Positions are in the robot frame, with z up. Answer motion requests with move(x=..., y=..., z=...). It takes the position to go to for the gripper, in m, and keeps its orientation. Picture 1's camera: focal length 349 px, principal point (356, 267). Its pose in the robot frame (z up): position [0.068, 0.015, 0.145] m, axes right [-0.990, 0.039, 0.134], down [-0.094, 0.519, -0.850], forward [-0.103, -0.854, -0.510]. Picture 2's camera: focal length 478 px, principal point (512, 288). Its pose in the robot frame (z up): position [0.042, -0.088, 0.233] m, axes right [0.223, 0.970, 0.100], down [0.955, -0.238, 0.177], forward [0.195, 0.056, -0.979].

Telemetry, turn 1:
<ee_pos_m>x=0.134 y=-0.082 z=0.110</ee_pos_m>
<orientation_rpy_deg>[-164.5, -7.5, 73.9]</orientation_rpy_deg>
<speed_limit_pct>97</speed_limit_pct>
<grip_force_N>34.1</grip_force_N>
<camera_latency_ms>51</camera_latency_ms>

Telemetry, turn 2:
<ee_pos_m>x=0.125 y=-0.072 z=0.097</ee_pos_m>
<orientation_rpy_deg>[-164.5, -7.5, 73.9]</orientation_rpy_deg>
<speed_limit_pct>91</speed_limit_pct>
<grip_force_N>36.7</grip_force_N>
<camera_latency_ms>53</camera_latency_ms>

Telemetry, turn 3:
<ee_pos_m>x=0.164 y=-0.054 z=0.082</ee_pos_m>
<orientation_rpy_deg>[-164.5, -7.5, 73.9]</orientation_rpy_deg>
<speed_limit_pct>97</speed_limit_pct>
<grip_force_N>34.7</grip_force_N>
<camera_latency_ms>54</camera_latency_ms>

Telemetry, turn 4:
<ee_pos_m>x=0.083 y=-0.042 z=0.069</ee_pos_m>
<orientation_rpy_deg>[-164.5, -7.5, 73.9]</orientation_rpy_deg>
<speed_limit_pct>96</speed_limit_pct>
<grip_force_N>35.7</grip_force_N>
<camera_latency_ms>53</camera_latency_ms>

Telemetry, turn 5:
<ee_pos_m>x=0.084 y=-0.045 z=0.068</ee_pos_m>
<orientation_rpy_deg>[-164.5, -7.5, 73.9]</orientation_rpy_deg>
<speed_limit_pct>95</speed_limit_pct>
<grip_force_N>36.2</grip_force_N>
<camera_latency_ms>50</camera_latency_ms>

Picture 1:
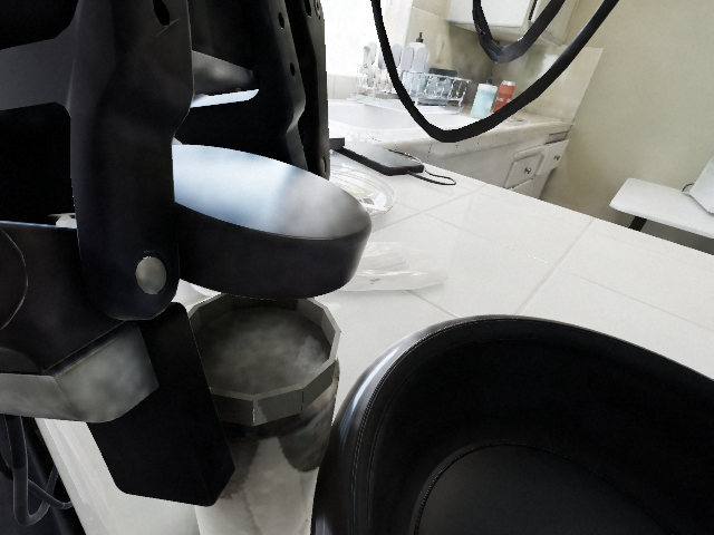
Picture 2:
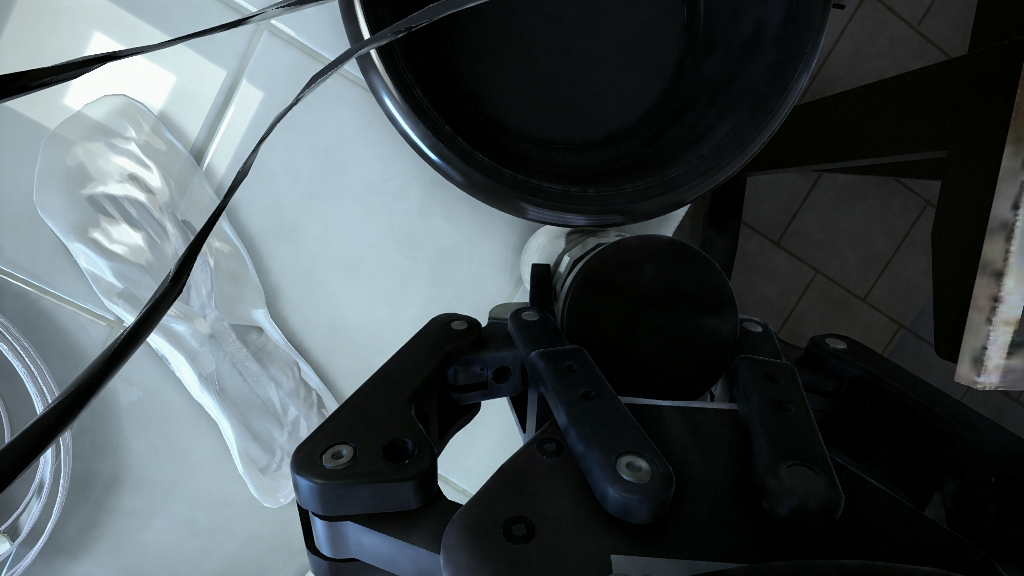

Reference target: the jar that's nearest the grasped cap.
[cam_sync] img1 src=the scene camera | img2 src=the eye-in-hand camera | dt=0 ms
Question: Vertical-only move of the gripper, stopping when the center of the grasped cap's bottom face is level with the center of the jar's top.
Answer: move(x=0.084, y=-0.045, z=0.043)
